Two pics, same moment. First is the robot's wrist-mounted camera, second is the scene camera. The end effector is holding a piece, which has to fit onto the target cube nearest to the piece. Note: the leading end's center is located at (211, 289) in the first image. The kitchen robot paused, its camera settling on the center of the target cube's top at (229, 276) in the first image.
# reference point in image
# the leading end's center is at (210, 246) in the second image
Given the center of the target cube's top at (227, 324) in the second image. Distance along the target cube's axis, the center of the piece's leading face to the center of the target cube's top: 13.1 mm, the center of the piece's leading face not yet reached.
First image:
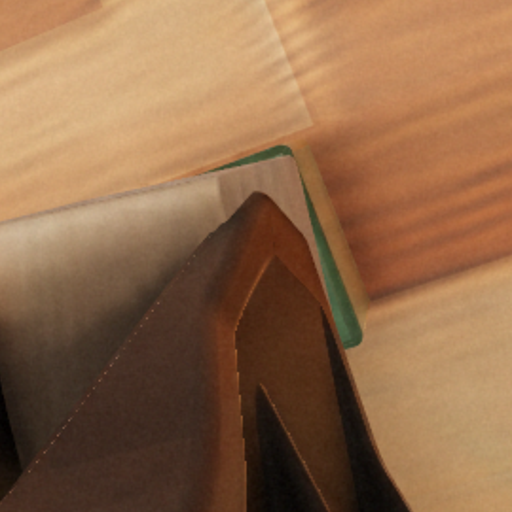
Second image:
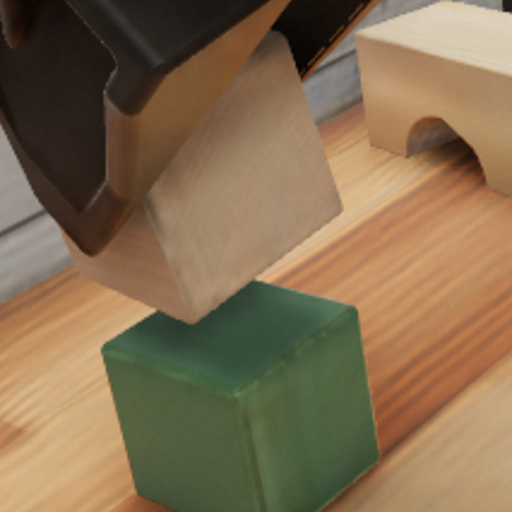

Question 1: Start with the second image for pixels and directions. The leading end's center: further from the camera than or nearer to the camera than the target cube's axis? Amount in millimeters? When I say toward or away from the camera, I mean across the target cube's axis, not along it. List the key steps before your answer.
The second image: leading end at (210, 246), target cube at (227, 324)
The first image: leading end at (211, 289), target cube at (229, 276)
Let g be the gap along the axis, d the offset away from the second image's camera, and s the offset to the right in the second image
s ≈ -0.3 mm
In the second image it looks 11.7 mm out along the axis: 0.88 g + 0.47 d = 11.7
In the first image it looks 2.9 mm out along the axis: 0.23 g - 0.9 d - 0.38 s = 2.9
Solving: g = 13.2 mm, d = 0.3 mm
=> Further, 0.3 mm
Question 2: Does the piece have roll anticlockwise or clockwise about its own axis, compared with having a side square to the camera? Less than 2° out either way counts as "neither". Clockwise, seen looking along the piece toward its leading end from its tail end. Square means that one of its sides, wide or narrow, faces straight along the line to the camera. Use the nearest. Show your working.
Across its leading end, its midline runs from (134, 301) to (281, 195)
Square to the camera, that would run from (115, 281) to (304, 211)
So it's rolled about 29° anticlockwise
=> Anticlockwise
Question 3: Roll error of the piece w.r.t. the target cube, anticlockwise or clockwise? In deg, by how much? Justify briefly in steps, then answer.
Across its leading end, its midline runs from (134, 301) to (281, 195)
Matched to the target cube, that would run from (142, 304) to (272, 192)
So it's rolled about 8° clockwise
=> Clockwise, 8°
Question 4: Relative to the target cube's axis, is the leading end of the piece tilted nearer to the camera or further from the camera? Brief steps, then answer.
Leading end at (210, 246)
10 mm back along its center line: (188, 189)
If it were straight, that would be at (198, 184)
The difference has a component of 2.1 px nearer to the camera
At about 2.58 px/mm, that's 2.1 / 2.58 = 0.8 mm
Its tail end leans asin(0.8 / 10) = 5° that way, so its leading end points further from the camera
=> Further
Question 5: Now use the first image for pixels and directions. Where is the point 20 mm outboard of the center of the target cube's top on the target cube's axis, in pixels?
(203, 302)
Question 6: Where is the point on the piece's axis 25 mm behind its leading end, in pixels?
(132, 334)
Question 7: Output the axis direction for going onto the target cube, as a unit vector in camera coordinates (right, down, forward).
[0.26, -0.02, 0.97]
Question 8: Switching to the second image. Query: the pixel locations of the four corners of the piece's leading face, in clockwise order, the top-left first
(79, 276), (222, 177), (347, 214), (195, 328)
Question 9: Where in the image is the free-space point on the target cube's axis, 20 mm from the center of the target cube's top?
(204, 204)
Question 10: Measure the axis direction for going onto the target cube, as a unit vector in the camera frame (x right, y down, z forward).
[0.17, 0.90, 0.41]
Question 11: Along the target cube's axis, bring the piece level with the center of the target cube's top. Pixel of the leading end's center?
(225, 323)
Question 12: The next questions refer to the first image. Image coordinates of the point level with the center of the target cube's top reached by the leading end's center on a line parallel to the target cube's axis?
(228, 273)
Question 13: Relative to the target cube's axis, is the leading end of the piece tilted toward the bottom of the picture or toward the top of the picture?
Up
